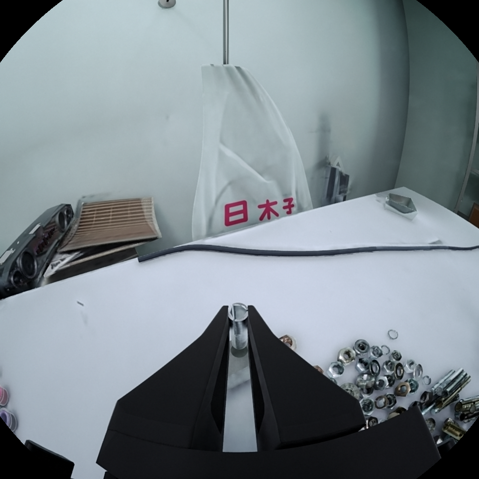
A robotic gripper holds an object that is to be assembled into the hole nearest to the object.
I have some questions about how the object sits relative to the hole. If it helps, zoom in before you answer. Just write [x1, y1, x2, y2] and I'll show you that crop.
[190, 310, 290, 410]
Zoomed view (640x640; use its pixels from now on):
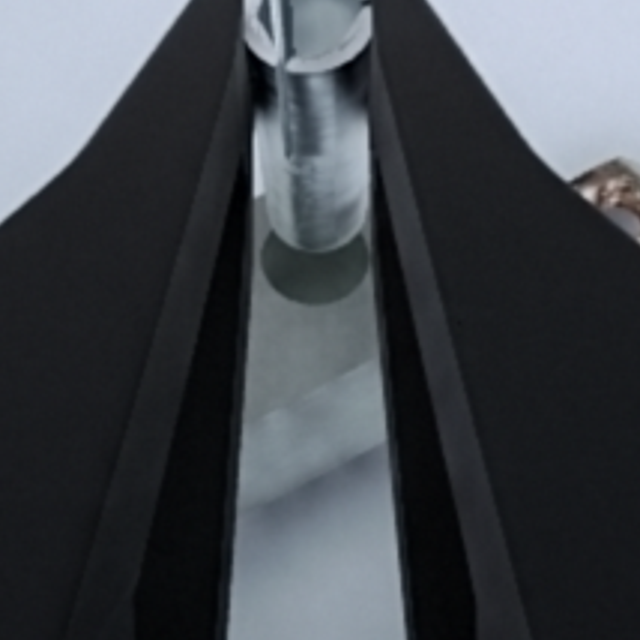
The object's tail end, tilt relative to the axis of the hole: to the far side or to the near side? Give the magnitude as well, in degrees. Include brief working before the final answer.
If it were straight, the object would be seen about 28° from end-on
It's seen about 19° from end-on
Its tail end leans 28 - 19 = 9° to the near side, so its bottom points to the far side
=> 9° to the near side
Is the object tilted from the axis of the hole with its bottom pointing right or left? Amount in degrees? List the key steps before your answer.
Bottom at (316, 206)
30 mm back along its center line: (311, 97)
If it were straight, that would be at (315, 51)
The difference has a component of 4.5 px left
At about 11.45 px/mm, that's 4.5 / 11.45 = 0.4 mm
Its tail end leans asin(0.4 / 30) = 1° that way, so its bottom points right
=> 1° right
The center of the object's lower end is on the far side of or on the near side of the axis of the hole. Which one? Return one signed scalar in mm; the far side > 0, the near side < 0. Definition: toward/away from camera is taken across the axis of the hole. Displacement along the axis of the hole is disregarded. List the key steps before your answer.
Bottom at (316, 206), hole at (314, 257)
Gap along the axis ≈ 7.5 mm
Pushed straight in, it lands at (317, 236)
Its miss has a component of 20.6 px to the far side
Scale that way ≈ 7.87 px/mm
Offset = 20.6 / 7.87 = 2.6 mm
=> 2.6
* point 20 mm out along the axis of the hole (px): (313, 171)
